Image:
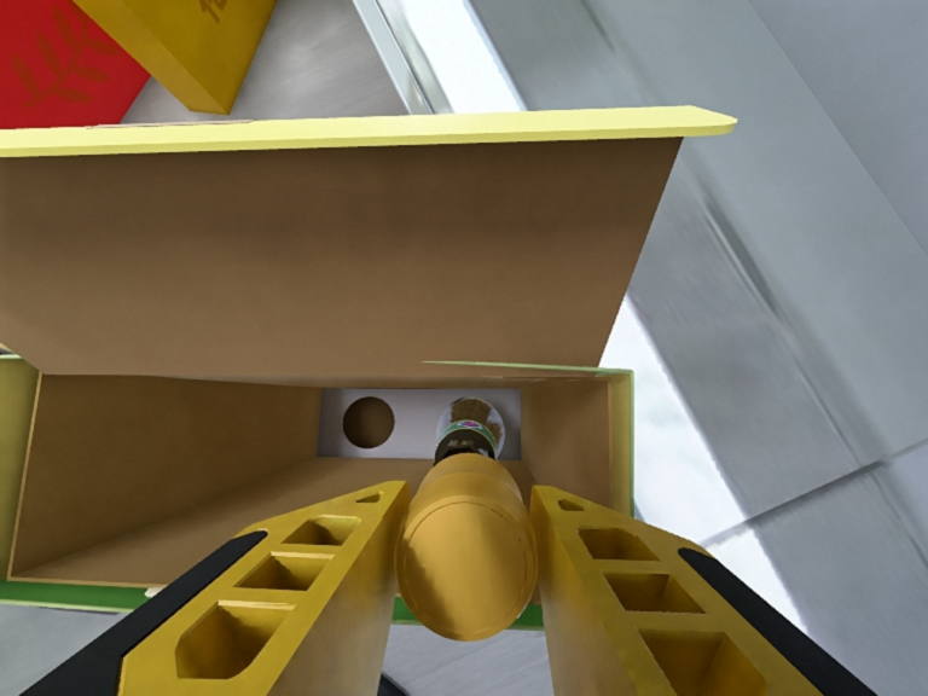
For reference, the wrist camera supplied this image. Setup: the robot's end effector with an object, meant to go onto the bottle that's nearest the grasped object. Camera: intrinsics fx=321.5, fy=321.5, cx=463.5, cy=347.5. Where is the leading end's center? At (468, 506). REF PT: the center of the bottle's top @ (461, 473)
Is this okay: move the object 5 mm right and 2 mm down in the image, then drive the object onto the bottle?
No. That move goes the wrong way. Shift the object 5 mm left and 2 mm down in the image. Then guide it straight on.
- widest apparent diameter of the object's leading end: 110 px
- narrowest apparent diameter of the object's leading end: 104 px
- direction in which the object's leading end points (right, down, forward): [0.04, 0.11, 0.99]
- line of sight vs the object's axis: 20.1 deg
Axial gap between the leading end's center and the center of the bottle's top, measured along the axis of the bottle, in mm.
Unclear from nearly end-on: roughly 42 to 59 mm. A look from the side would settle it.
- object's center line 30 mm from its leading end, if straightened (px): (464, 553)
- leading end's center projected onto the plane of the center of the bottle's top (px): (472, 470)
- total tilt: 1.4 deg
